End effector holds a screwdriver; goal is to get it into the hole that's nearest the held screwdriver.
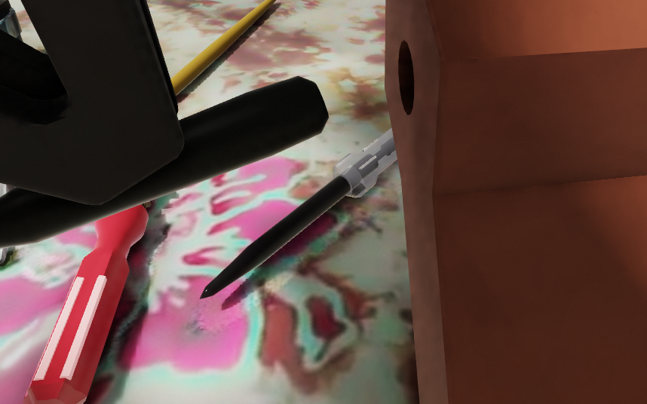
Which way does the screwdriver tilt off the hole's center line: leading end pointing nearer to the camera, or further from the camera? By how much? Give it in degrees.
4° further
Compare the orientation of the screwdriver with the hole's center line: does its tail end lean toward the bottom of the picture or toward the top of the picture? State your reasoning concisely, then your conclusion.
Leading end at [321, 100]
30 mm back along its center line: [128, 175]
If it were straight, that would be at [116, 114]
The difference has a component of 60.5 px toward the bottom of the picture
At about 6.86 px/mm, that's 60.5 / 6.86 = 8.8 mm
Its tail end leans asin(8.8 / 30) = 17° that way, so its leading end points toward the top of the picture
Final answer: down
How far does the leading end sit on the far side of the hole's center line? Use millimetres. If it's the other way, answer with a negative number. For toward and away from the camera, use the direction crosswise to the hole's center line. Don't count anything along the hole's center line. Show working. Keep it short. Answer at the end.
Leading end at [321, 100], hole at [405, 77]
Gap along the axis ≈ 15.3 mm
Pushed straight in, it lands at [418, 93]
Its miss has a component of 11.3 px nearer to the camera
Scale that way ≈ 1.27 px/mm
Offset = 11.3 / 1.27 = 8.9 mm
Final answer: -8.9
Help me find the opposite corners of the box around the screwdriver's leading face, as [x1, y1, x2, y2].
[310, 74, 332, 125]
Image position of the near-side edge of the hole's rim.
[413, 76]
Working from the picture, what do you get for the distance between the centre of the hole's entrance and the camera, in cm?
9.8 cm
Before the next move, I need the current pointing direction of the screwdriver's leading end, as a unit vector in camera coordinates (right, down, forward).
[0.91, -0.37, 0.19]
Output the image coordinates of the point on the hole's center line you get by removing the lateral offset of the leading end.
[317, 83]
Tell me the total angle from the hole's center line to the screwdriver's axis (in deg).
17
